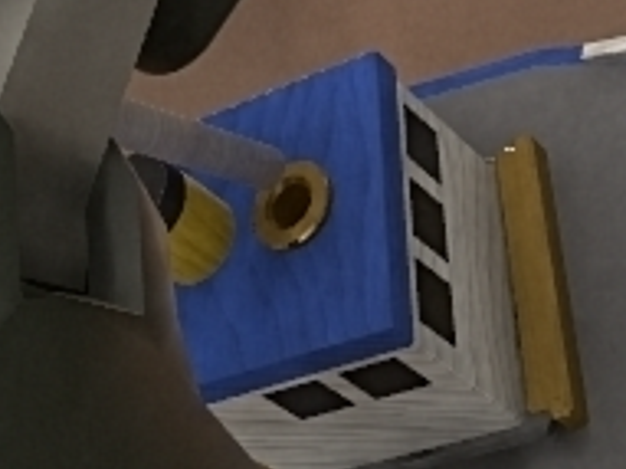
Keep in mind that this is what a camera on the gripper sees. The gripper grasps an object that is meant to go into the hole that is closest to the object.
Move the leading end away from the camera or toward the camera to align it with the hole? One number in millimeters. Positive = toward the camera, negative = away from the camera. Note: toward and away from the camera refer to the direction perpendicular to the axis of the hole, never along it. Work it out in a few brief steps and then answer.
Leading end at (275, 170), hole at (288, 202)
Gap along the axis ≈ 3.2 mm
Pushed straight in, it lands at (285, 178)
Its miss has a component of 16.9 px away from the camera
Scale that way ≈ 3.93 px/mm
Offset = 16.9 / 3.93 = 4.3 mm
Answer: 4.3

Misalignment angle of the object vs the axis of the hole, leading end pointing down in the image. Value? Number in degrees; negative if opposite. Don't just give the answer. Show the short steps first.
Leading end at (275, 170)
30 mm back along its center line: (158, 134)
If it were straight, that would be at (175, 93)
The difference has a component of 42.2 px down in the image
At about 5.99 px/mm, that's 42.2 / 5.99 = 7.0 mm
Its rear end leans asin(7.0 / 30) = 13° that way, so its leading end points up in the image
Answer: -13

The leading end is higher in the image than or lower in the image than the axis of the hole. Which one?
Higher

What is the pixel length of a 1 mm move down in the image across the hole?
5.6

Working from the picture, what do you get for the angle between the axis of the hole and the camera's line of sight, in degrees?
44
